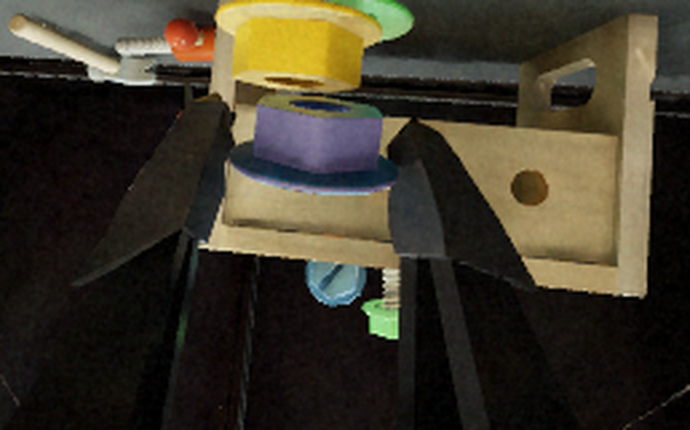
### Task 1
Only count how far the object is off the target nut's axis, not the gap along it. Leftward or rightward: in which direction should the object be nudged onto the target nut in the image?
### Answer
Leftward
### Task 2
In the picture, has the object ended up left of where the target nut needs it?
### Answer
No
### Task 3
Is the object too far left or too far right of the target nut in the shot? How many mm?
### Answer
Right, 5.7 mm
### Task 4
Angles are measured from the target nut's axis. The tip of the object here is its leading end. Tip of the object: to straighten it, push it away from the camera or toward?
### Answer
Away
